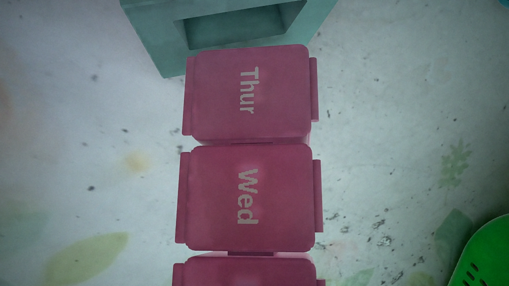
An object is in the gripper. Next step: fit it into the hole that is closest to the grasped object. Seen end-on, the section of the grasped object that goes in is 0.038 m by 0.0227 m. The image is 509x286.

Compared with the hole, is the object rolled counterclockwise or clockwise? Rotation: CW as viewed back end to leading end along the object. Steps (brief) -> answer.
Across its leading end, its midline runs from (206, 67) to (307, 60)
Matched to the hole, that would run from (204, 61) to (305, 66)
So it's rolled about 14° counterclockwise
So: counterclockwise

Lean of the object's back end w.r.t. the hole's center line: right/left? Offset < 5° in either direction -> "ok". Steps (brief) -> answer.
Leading end at (255, 64)
50 mm back along its center line: (255, 225)
If it were straight, that would be at (291, 218)
The difference has a component of 35.2 px left
At about 3.37 px/mm, that's 35.2 / 3.37 = 10.4 mm
Its back end leans asin(10.4 / 50) = 12° that way, so its leading end points right
So: left

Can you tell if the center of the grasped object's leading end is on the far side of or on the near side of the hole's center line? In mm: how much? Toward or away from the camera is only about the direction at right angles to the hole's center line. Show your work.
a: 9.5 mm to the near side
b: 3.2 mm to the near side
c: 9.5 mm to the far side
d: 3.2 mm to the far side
Leading end at (255, 64), hole at (239, 27)
Gap along the axis ≈ 11.6 mm
Pushed straight in, it lands at (247, 29)
Its miss has a component of 4.1 px to the far side
Scale that way ≈ 1.27 px/mm
Offset = 4.1 / 1.27 = 3.2 mm
So: d

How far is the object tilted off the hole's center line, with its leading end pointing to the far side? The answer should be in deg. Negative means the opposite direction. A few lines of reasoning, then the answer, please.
If it were straight, the object would be seen about 73° from end-on
It's seen about 62° from end-on
Its back end leans 73 - 62 = 11° to the near side, so its leading end points to the far side
So: 11
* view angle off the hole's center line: 67°
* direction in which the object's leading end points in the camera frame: [0.01, -0.97, 0.25]
